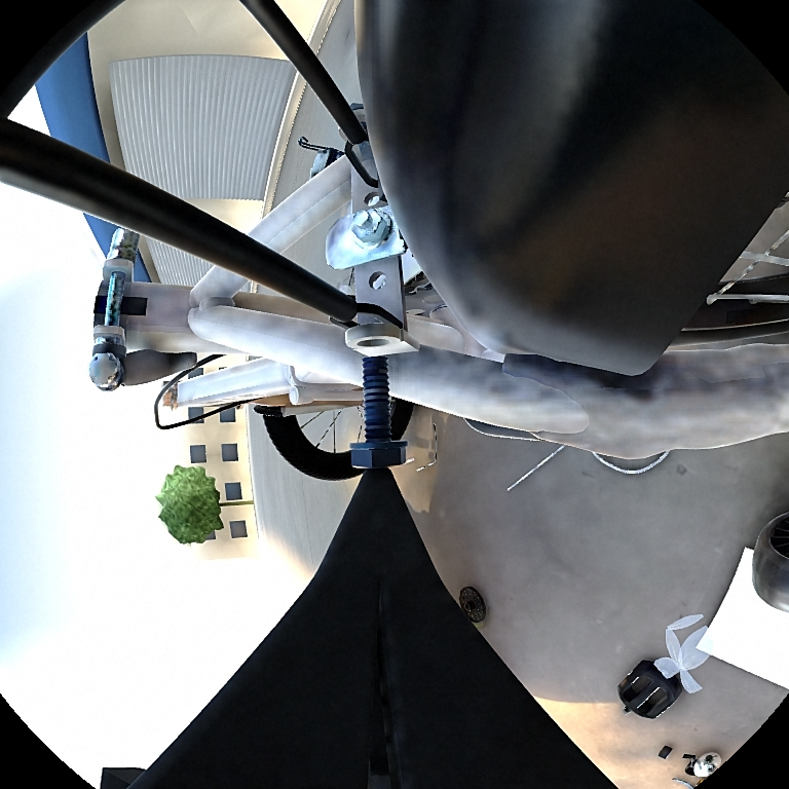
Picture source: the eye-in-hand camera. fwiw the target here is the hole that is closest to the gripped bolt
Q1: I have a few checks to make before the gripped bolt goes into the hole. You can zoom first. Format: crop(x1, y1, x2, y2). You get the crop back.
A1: crop(240, 320, 470, 550)
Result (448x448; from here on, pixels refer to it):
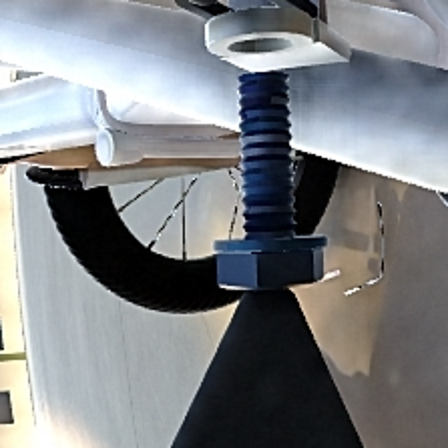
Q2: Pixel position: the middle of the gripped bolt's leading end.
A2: x=263, y=77
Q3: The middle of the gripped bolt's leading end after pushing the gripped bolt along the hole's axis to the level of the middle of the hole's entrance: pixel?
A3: x=261, y=38
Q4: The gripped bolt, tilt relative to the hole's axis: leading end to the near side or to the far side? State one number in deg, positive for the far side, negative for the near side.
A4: 1
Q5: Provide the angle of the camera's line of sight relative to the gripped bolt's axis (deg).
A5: 77
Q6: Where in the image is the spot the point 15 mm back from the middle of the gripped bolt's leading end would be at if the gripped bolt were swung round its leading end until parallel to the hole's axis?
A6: x=270, y=218
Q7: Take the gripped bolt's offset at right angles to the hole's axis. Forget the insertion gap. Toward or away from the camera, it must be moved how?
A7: Away from the camera
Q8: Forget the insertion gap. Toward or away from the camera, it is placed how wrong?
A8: Too much toward the camera
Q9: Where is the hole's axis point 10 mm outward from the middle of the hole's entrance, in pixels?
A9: x=264, y=133
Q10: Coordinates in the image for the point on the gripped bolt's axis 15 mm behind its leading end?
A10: x=269, y=218
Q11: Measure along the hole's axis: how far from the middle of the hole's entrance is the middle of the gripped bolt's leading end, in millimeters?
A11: 4 mm
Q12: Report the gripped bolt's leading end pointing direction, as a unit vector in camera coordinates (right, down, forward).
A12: [-0.05, -0.99, 0.12]
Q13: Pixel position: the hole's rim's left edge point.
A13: x=228, y=47
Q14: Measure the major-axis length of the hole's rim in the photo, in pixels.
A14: 64
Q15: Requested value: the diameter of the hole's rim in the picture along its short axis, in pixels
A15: 15
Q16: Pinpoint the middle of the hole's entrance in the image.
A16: x=260, y=45
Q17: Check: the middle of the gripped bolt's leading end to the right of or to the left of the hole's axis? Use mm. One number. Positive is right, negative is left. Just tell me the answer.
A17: 0
